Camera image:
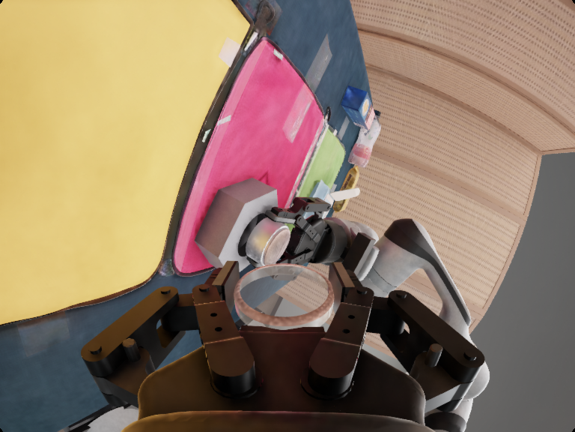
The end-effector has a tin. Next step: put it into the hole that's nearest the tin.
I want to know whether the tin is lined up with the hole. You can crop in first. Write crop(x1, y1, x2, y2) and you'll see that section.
crop(220, 170, 320, 270)
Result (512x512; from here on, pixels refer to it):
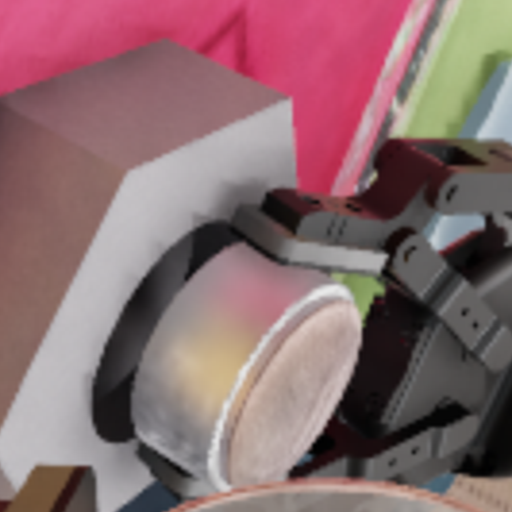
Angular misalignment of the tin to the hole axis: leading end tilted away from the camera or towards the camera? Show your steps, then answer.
If it were straight, the tin would be seen about 68° from end-on
It's seen about 64° from end-on
Its back end leans 68 - 64 = 4° towards the camera, so its leading end points away from the camera
So: Away
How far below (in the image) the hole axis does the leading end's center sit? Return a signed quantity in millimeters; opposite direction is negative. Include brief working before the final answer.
Leading end at [208, 344], hole at [171, 334]
Gap along the axis ≈ 9.8 mm
Pushed straight in, it lands at [177, 325]
Its miss has a component of 10.3 px up in the image
Scale that way ≈ 3.98 px/mm
Offset = 10.3 / 3.98 = 2.6 mm
So: -2.6
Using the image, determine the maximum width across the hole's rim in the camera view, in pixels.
251 px
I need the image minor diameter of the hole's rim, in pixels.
100 px
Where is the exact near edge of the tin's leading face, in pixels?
[160, 314]
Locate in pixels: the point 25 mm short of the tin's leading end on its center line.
[288, 392]
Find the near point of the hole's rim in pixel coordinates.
[123, 306]
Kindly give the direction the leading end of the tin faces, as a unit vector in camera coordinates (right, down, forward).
[-0.81, -0.43, 0.39]
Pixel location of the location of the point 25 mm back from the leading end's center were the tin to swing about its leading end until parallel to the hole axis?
[292, 392]
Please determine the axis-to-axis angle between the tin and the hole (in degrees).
5 deg
